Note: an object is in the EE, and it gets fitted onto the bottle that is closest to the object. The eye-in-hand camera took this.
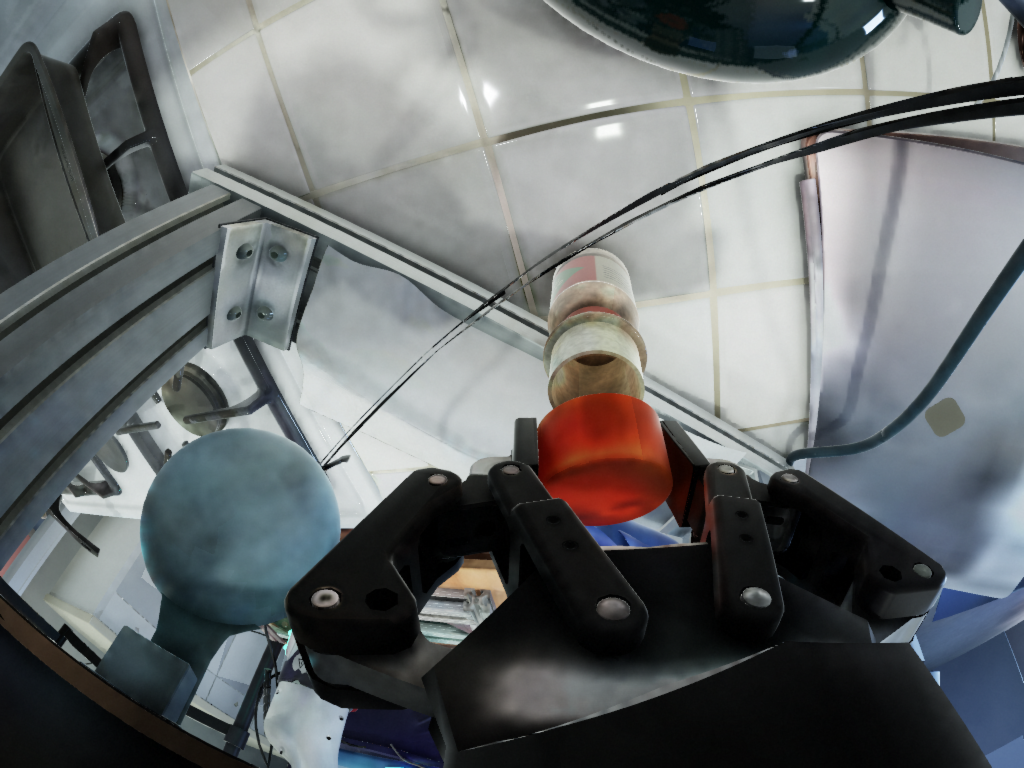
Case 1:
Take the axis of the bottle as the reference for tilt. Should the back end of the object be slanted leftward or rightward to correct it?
It should be slanted leftward.

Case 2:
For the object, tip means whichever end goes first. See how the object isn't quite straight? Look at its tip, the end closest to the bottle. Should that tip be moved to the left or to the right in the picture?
Right
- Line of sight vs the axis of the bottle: 35°
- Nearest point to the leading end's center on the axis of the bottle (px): (597, 438)
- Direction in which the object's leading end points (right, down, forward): [0.01, -0.73, 0.68]
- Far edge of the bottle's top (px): (597, 430)
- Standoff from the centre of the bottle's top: 27 mm

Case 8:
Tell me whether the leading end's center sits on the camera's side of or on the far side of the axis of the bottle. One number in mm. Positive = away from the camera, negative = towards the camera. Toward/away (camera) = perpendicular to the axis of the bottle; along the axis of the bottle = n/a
-2

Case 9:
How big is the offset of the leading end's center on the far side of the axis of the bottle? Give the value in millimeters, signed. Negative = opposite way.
-2
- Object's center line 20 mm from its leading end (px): (604, 484)
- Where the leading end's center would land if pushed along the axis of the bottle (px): (596, 388)

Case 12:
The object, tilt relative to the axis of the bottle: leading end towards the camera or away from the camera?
Towards

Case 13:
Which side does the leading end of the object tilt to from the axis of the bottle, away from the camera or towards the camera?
Towards
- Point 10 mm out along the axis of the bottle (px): (596, 407)
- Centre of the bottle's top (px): (596, 392)
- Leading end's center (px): (598, 434)
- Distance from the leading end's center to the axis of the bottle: 2 mm
